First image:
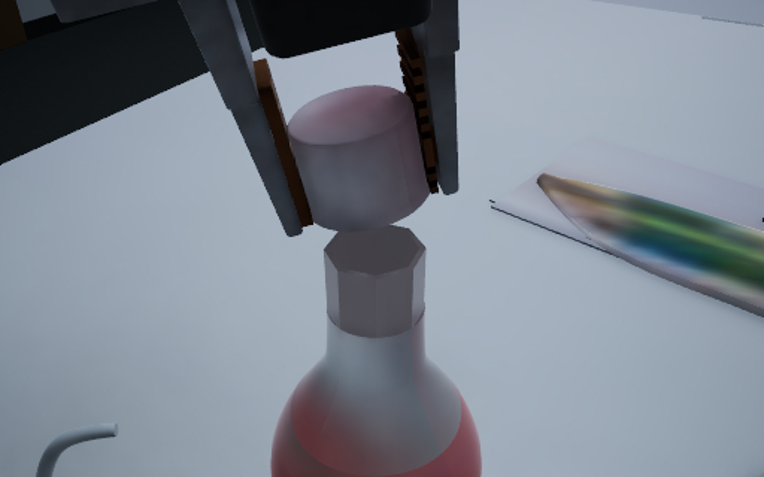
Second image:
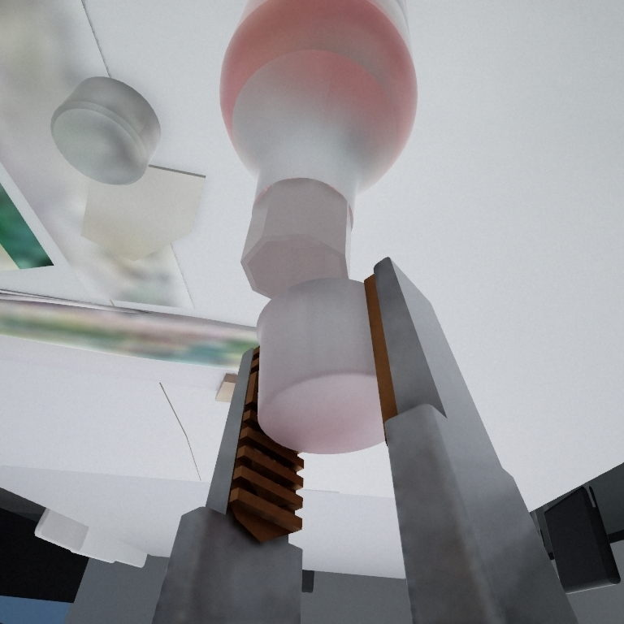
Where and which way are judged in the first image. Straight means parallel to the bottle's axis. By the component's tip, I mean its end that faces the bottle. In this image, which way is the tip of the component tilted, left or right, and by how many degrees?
Right, 11 degrees

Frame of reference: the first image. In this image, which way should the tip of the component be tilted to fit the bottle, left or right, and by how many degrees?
Left, 11 degrees

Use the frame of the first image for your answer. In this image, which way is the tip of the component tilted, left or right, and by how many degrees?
Right, 11 degrees

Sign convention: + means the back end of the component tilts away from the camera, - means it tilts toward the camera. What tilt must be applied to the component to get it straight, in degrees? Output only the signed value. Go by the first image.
+2

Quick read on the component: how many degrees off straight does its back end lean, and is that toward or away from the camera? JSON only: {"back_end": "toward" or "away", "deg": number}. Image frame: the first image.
{"back_end": "toward", "deg": 2}

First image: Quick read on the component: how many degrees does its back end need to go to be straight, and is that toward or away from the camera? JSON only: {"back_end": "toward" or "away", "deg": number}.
{"back_end": "away", "deg": 2}

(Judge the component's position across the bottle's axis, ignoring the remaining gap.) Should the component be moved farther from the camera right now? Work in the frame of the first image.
No

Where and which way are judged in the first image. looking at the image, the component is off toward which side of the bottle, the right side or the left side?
the left side

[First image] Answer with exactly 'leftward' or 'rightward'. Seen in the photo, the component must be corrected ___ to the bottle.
rightward
